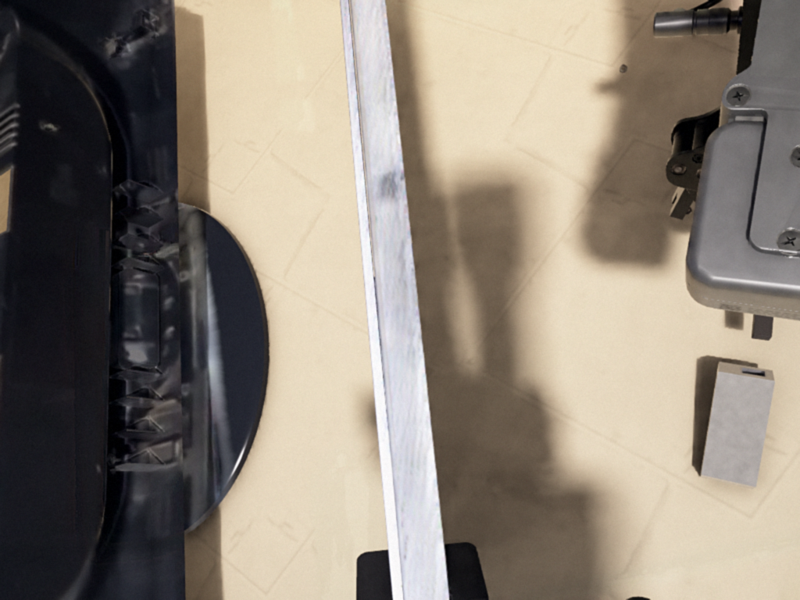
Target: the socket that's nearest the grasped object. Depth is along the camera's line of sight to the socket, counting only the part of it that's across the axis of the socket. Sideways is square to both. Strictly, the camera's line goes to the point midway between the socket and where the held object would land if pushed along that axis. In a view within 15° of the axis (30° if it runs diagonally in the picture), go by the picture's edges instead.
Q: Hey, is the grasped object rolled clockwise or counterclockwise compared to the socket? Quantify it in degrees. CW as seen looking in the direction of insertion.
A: Counterclockwise, 1.8 degrees
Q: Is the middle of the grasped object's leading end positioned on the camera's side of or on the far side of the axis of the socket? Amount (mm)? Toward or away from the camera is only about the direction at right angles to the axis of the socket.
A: Camera's side, 5.7 mm
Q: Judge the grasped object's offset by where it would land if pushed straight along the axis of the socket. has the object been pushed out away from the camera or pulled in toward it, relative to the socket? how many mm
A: pulled in toward the camera, 5.7 mm
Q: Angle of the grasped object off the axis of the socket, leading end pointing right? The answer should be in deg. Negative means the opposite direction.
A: 3.7
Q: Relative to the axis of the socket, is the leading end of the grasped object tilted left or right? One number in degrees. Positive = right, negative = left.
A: 3.7
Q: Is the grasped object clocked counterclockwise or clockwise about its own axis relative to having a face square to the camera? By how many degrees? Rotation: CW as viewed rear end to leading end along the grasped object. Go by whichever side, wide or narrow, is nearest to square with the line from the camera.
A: Counterclockwise, 5.3 degrees
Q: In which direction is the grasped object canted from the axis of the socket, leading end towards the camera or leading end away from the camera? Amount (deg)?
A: Towards, 22.5 degrees
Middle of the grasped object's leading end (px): [761, 338]
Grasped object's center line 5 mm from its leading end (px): [762, 327]
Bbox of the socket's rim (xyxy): [741, 367, 765, 376]
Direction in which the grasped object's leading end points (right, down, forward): [-0.18, 0.97, -0.18]
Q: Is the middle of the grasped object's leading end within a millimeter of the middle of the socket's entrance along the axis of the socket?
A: No
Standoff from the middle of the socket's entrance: 17.8 mm
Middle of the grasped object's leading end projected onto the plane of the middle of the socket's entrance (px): [754, 375]
